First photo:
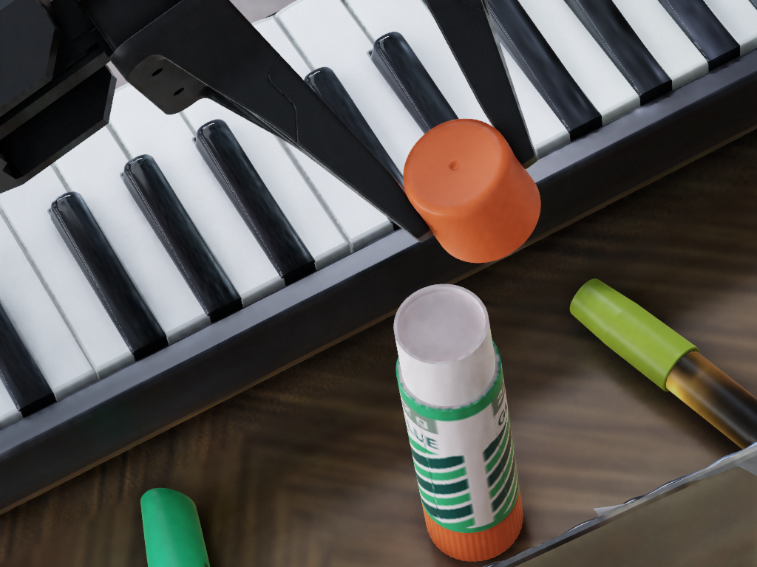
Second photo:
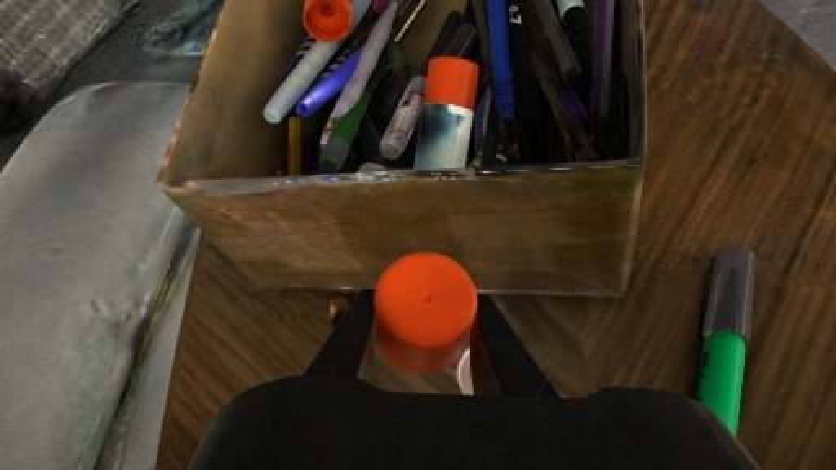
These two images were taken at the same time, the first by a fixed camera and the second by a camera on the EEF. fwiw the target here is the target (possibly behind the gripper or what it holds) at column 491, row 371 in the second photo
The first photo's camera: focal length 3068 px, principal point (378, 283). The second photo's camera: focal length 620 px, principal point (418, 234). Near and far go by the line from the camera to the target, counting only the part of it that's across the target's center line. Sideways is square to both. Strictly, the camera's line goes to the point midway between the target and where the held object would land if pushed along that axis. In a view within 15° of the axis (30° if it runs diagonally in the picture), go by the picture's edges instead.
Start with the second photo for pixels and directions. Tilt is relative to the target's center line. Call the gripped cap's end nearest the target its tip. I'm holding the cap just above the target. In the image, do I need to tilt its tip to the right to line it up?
Yes

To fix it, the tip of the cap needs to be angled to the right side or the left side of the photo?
It needs to be angled to the right side.

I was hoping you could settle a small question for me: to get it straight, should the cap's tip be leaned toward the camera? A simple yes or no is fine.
Yes

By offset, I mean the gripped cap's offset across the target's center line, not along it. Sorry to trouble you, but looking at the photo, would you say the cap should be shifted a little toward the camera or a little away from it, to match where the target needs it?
toward

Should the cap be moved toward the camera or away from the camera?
toward the camera

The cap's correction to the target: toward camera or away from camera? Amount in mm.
Toward camera, 8.1 mm.

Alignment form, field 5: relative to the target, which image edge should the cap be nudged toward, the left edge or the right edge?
Right edge

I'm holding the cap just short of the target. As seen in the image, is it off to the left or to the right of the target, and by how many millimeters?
To the left, 12.9 mm
